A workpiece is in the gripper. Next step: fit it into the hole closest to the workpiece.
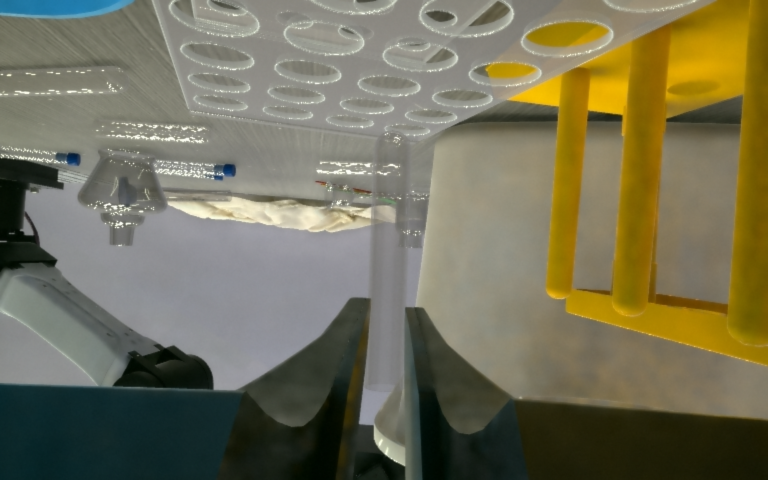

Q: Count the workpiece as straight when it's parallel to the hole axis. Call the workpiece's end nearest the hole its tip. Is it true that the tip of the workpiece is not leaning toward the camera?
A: Yes

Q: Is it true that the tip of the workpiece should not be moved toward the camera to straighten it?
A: No

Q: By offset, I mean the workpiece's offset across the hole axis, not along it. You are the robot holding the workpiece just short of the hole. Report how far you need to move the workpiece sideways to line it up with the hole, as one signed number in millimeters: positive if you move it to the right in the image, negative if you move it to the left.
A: +4 mm

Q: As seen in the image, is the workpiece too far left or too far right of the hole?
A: Too far left

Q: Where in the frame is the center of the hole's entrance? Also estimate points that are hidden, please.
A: [407, 130]

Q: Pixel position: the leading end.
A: [393, 131]

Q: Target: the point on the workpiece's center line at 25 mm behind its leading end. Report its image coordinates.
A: [390, 210]

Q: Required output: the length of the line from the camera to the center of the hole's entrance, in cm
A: 15.7 cm

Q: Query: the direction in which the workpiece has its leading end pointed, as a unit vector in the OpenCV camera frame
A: [0.04, -1.00, 0.09]

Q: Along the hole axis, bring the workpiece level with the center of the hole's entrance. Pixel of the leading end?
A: [393, 128]
